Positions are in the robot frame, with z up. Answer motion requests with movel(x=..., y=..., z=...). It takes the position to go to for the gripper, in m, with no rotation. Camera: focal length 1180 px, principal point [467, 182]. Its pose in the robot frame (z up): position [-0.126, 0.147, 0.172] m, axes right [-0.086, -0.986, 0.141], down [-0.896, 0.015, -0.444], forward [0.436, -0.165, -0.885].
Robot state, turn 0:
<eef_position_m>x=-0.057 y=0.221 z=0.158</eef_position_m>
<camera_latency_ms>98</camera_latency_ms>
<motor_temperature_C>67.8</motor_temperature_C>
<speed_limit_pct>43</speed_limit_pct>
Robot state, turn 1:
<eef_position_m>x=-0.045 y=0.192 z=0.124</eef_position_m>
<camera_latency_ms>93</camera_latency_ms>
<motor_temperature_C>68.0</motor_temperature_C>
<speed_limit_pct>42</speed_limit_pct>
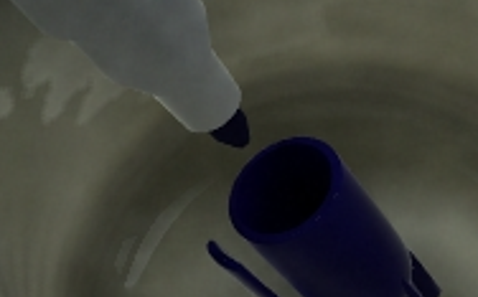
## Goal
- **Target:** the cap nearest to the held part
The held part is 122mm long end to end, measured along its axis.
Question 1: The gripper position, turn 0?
x=-0.057 y=0.221 z=0.158

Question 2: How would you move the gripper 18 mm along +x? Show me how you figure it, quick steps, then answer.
Now at x=-0.045 y=0.192 z=0.124
Move by x=0.018 y=0.000 z=0.000
x: -0.045 + 0.018 = -0.027
y: 0.192 + 0.000 = 0.192
z: 0.124 + 0.000 = 0.124
Final answer: movel(x=-0.027, y=0.192, z=0.124)
